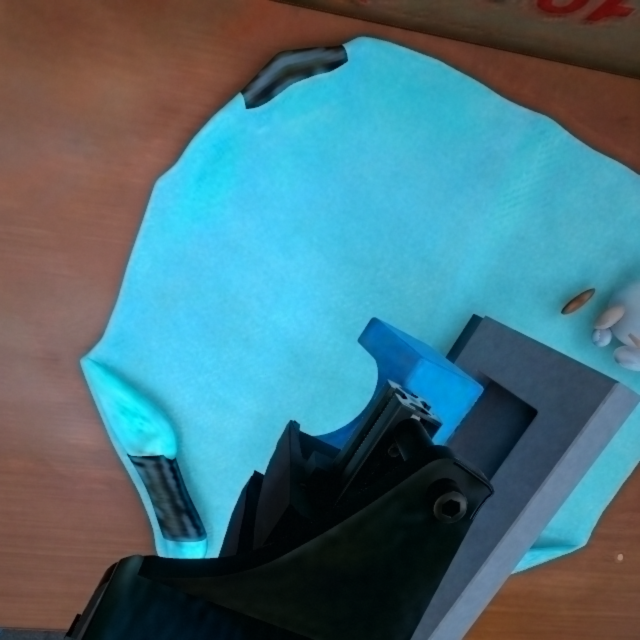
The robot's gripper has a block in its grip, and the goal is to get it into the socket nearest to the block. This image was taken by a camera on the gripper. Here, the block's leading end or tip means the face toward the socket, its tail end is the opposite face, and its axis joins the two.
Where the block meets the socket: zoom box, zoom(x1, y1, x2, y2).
zoom(330, 300, 630, 600)
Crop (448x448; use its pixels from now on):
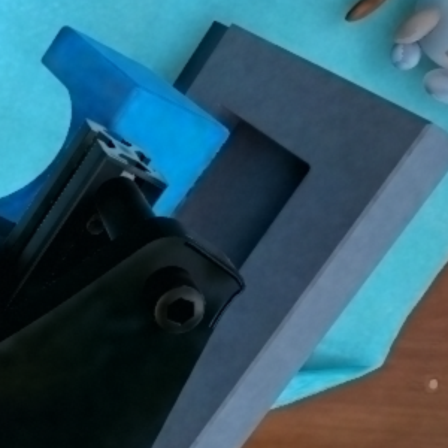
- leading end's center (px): (112, 201)
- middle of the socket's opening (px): (191, 232)
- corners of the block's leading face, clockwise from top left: (149, 67), (234, 133), (72, 349), (18, 254)
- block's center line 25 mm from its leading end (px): (34, 173)
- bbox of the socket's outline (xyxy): [96, 101, 312, 378]
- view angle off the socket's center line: 39 degrees
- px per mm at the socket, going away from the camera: 3.4
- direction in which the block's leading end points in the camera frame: [0.77, 0.38, 0.52]
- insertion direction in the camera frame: [0.80, 0.38, 0.47]
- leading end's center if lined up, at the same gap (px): (112, 204)
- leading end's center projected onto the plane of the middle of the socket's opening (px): (192, 229)
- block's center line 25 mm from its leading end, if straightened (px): (29, 172)
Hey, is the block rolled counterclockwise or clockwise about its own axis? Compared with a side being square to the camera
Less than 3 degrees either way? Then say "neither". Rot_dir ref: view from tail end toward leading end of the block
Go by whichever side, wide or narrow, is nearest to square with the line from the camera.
clockwise
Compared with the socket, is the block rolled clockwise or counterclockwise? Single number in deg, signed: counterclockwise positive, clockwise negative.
-2
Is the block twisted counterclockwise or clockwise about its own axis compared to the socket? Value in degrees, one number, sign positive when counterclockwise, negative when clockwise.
-2
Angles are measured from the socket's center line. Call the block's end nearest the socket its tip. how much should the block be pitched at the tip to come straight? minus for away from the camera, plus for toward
+3°
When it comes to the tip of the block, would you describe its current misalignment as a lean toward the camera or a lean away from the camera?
Away
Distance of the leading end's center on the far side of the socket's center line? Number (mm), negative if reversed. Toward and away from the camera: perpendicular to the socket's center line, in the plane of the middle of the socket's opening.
0.1
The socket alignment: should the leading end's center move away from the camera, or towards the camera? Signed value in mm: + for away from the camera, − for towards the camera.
-0.1
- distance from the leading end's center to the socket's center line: 0.7 mm
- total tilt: 3 degrees
